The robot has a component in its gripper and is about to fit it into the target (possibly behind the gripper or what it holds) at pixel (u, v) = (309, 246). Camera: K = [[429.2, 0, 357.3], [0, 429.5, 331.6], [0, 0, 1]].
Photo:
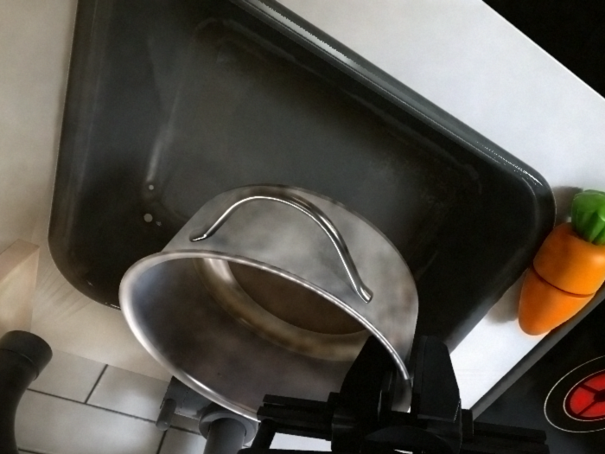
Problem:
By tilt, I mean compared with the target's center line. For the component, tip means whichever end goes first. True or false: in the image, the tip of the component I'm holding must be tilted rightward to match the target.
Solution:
False
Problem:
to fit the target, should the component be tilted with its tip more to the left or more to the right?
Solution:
left
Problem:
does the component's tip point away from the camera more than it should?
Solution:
no
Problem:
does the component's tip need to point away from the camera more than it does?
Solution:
yes
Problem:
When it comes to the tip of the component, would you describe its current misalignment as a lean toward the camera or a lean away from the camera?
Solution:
Toward
